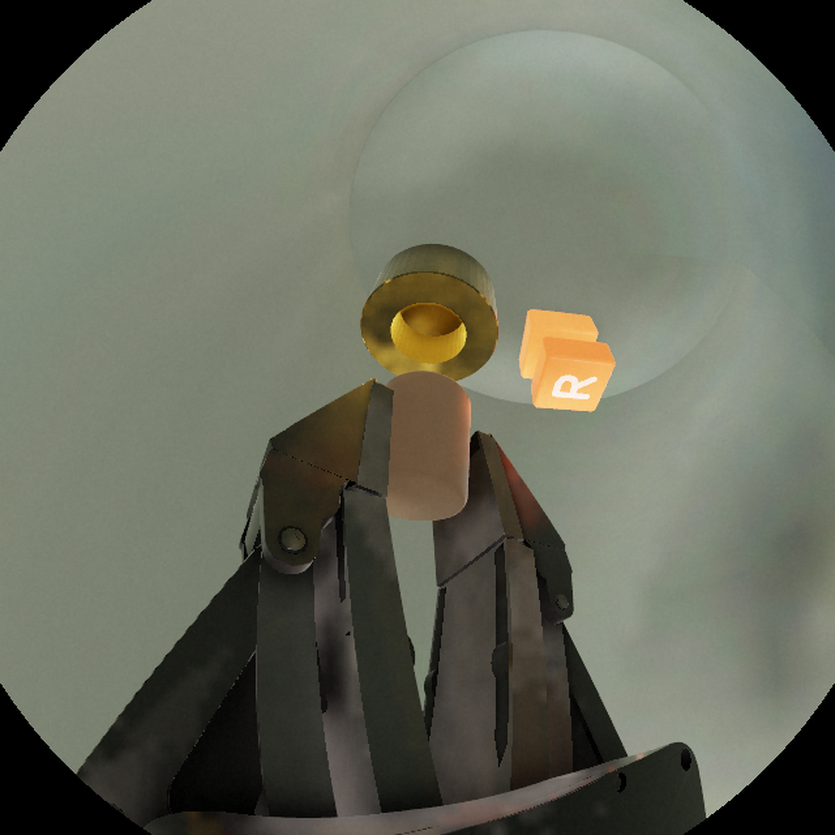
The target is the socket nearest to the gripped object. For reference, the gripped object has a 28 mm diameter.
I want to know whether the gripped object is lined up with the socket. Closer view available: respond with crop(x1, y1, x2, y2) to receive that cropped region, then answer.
crop(320, 200, 640, 520)
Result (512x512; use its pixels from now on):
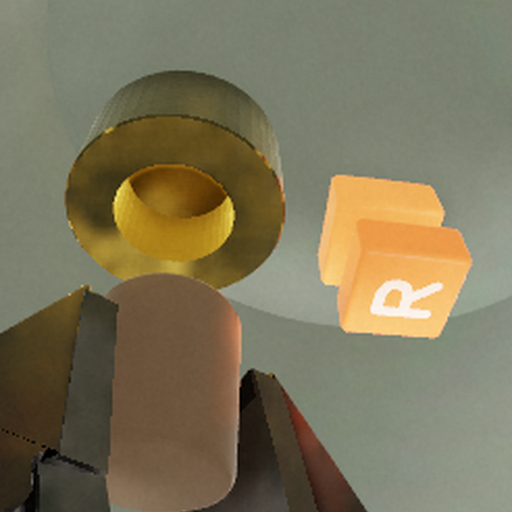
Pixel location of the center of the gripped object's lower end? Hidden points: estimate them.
(168, 322)
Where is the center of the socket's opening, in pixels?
(173, 215)
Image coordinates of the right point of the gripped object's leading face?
(238, 333)
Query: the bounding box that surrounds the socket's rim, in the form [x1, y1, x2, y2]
[113, 164, 233, 261]
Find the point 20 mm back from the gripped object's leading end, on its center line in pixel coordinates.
(156, 408)
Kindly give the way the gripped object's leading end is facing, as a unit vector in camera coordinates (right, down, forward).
[0.12, -0.76, 0.64]
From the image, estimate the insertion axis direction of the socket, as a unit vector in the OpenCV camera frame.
[0.13, -0.75, 0.64]
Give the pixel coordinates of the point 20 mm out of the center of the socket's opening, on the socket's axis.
(163, 270)
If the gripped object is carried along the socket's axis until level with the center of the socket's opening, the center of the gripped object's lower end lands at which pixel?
(184, 217)
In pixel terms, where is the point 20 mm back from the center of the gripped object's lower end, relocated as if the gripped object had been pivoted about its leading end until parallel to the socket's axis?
(155, 407)
